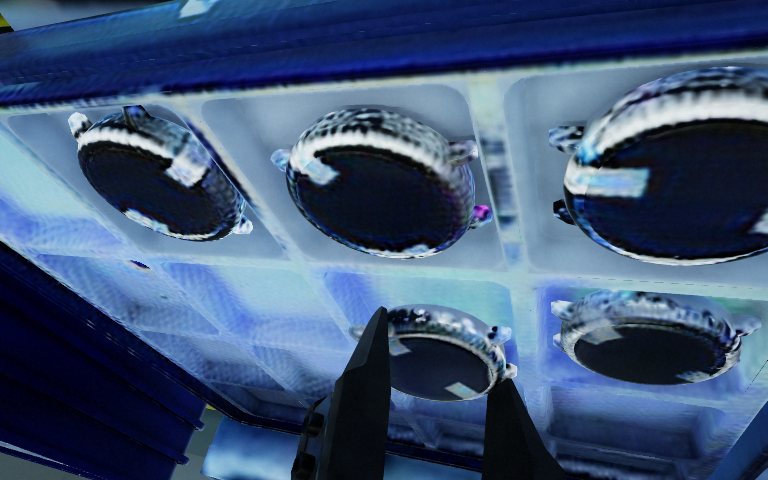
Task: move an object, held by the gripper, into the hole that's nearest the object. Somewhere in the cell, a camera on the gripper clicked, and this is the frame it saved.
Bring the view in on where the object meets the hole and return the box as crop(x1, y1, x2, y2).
crop(220, 110, 590, 480)
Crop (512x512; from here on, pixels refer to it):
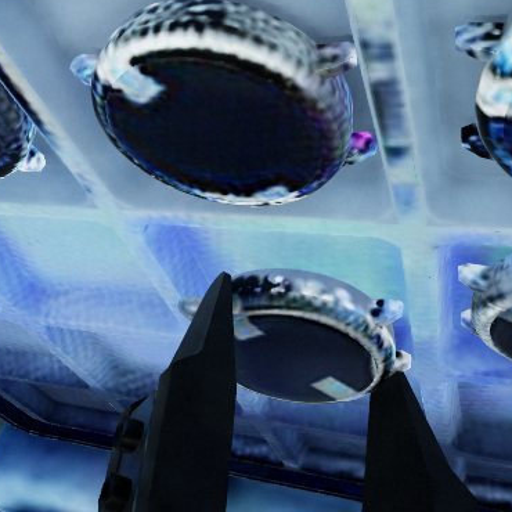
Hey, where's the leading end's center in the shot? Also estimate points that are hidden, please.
[297, 316]
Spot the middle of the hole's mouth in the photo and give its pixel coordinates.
[285, 300]
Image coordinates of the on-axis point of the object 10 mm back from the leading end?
[291, 354]
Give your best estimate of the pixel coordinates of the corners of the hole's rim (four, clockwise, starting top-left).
[129, 221], [400, 240], [418, 368], [208, 340]
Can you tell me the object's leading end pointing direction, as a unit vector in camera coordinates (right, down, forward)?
[0.18, -0.72, 0.67]
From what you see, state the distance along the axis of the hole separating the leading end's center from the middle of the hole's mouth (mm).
3.7 mm
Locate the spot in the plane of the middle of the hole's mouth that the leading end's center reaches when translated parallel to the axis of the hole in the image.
[299, 302]
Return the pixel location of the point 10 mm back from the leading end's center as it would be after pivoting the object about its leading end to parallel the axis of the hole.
[288, 356]
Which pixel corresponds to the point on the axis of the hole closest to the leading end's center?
[282, 314]
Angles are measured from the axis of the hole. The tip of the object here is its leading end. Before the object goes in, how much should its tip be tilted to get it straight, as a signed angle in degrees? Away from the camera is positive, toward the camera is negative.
-8°
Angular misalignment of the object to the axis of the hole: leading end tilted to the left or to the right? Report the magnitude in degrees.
left, 3 deg
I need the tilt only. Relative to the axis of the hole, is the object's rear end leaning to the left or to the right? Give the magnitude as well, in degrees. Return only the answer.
right, 3 deg
